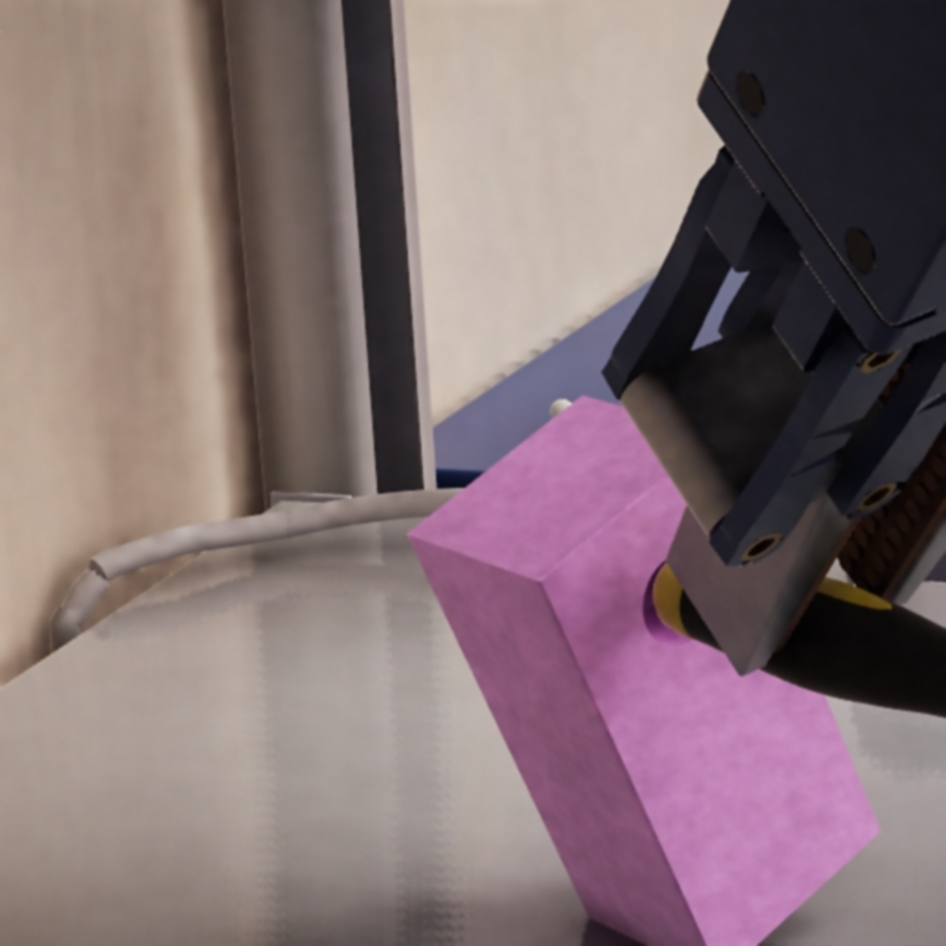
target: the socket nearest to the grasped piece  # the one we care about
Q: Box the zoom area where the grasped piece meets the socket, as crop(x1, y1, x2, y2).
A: crop(470, 440, 900, 870)
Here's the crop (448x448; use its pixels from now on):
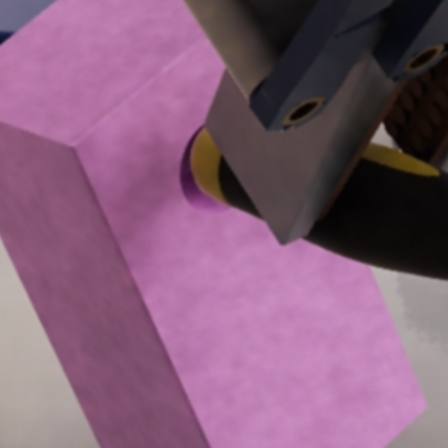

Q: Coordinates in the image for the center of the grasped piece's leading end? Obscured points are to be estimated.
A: (212, 152)

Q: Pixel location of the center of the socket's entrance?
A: (218, 165)

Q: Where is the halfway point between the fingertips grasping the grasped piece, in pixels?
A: (335, 135)

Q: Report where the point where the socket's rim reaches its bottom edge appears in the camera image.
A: (202, 213)

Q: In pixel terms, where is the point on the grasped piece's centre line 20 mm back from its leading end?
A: (301, 181)

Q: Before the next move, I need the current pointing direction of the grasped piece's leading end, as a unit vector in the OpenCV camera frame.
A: [-0.60, -0.18, 0.78]

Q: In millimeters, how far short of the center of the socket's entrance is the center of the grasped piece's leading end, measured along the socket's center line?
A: 5.9 mm

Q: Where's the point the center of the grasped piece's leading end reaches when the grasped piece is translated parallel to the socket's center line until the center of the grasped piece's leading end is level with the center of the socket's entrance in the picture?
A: (187, 144)

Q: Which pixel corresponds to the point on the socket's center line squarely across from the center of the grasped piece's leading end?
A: (243, 173)

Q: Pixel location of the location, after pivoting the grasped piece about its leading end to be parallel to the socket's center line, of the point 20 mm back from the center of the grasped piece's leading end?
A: (300, 182)

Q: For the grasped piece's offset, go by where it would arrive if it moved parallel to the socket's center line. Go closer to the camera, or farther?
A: Farther.

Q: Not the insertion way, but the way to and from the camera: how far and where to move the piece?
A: 7.4 mm farther from the camera

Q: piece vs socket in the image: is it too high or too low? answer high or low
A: high

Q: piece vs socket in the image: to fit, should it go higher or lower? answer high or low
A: low

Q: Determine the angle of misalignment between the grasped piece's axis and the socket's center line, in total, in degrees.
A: 1
